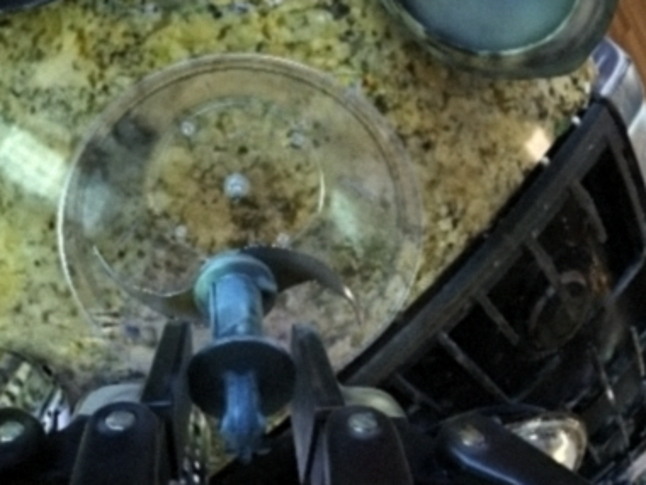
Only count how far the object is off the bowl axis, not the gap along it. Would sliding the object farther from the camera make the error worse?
Yes

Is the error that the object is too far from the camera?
Yes

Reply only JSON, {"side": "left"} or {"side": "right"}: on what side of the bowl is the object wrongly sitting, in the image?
{"side": "left"}

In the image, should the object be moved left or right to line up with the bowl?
Right

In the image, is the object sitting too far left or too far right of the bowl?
Left
